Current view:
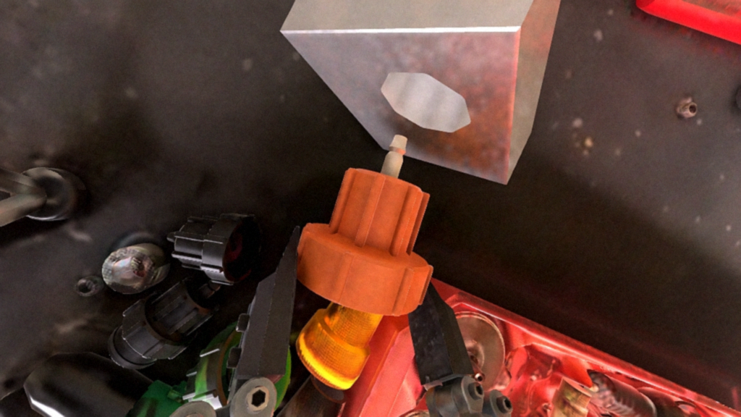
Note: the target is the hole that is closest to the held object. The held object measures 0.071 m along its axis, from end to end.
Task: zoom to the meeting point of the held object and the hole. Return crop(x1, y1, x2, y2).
crop(230, 0, 590, 360)
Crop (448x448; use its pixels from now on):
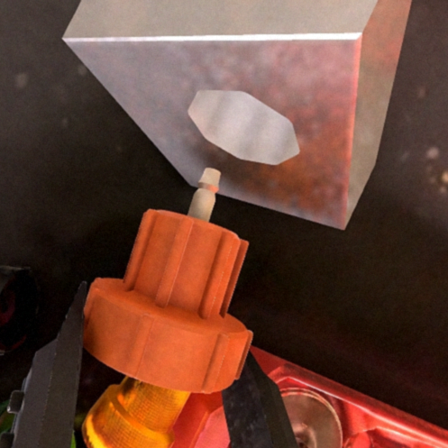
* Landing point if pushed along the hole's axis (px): [230, 134]
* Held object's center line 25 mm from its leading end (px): [192, 234]
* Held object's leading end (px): [213, 170]
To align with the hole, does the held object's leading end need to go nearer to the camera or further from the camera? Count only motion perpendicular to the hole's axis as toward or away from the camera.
Nearer
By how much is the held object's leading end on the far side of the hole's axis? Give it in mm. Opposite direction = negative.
5.3
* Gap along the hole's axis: 15.4 mm
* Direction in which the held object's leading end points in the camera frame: [0.30, -0.95, -0.03]
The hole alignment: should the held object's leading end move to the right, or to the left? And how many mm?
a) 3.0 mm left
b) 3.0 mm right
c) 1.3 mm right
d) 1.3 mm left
b
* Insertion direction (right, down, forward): [0.44, -0.90, 0.04]
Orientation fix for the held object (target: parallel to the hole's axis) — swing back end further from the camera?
No
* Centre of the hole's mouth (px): [241, 131]
